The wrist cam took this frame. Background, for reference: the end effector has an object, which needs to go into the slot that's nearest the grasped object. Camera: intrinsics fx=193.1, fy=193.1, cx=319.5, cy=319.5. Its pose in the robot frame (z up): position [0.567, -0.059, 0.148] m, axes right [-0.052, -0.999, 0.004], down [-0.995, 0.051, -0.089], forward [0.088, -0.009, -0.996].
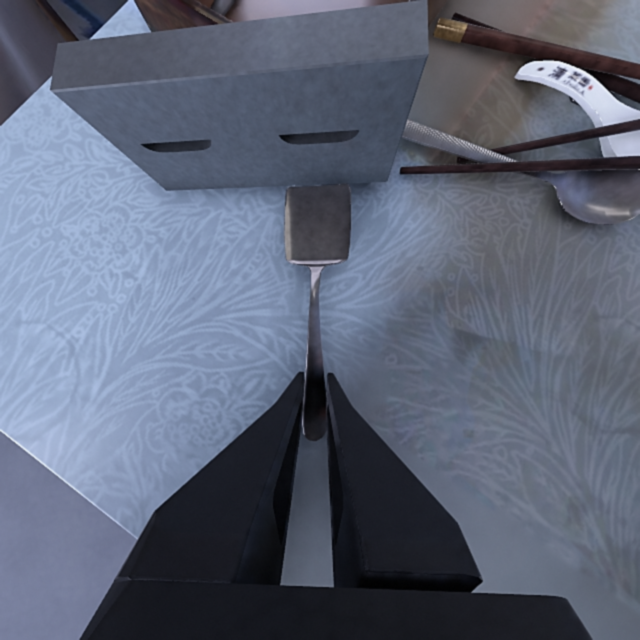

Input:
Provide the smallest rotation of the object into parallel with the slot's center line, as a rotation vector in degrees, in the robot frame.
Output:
[0, -1, -1]
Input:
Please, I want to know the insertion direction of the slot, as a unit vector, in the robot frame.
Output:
[1.00, -0.08, 0.00]
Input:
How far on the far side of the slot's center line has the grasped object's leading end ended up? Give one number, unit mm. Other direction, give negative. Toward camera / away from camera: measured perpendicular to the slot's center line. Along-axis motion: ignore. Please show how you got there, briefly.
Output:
Leading end at (317, 185), slot at (318, 138)
Gap along the axis ≈ 13.0 mm
Pushed straight in, it lands at (318, 165)
Its miss has a component of 27.3 px to the far side
Scale that way ≈ 1.67 px/mm
Offset = 27.3 / 1.67 = 16.3 mm
Answer: 16.3
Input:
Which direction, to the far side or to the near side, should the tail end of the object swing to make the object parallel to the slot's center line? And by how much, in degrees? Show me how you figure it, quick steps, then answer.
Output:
If it were straight, the object would be seen about 50° from end-on
It's seen about 49° from end-on
Its tail end leans 50 - 49 = 1° to the near side, so its leading end points to the far side
Answer: 1° to the far side
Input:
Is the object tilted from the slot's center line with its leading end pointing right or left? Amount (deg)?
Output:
1° left
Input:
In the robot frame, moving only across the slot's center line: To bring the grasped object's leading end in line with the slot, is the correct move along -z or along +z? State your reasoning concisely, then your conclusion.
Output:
Move right ≈ -0.3 mm, along [-0.08, -1.00, -0.03]
Move to the far side ≈ -16.3 mm, along [0.00, 0.03, -1.00]
z: -0.3 × -0.03 + -16.3 × -1.0 = 16.3 mm
Answer: +z
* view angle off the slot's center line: 42°
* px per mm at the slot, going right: 1.9
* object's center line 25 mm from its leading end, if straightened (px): (316, 225)
